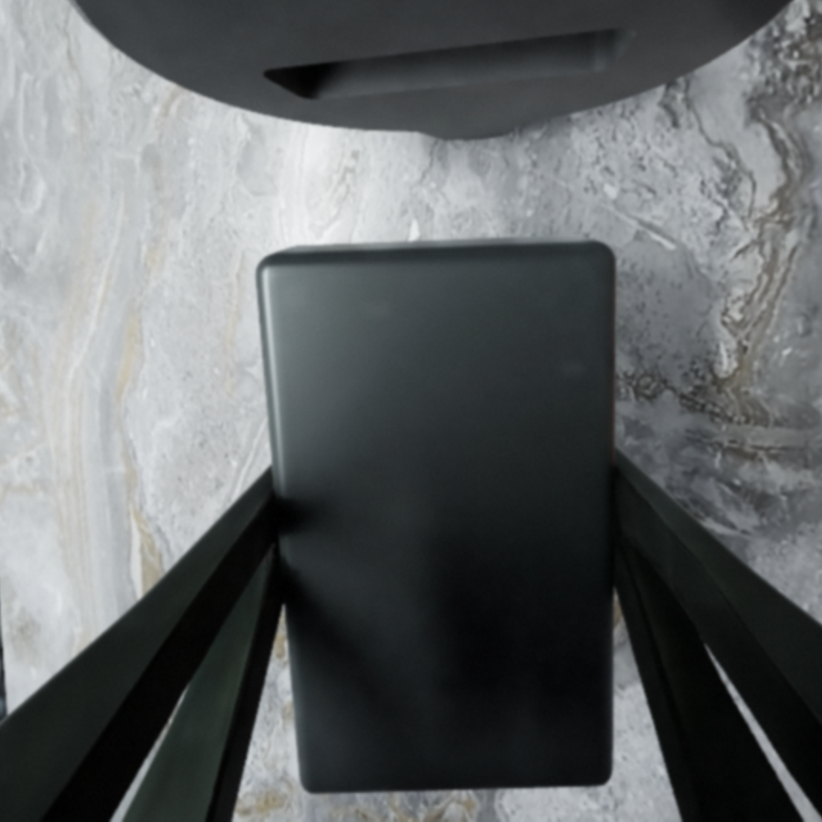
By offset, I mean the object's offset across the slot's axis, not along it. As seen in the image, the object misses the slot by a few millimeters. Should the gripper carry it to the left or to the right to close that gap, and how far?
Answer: To the right, 2 mm
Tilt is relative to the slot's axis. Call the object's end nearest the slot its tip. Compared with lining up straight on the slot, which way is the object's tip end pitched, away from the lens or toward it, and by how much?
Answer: Toward the lens, 3°
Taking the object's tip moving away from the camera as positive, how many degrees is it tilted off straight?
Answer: -3°
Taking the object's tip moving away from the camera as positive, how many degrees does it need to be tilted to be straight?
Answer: 3°
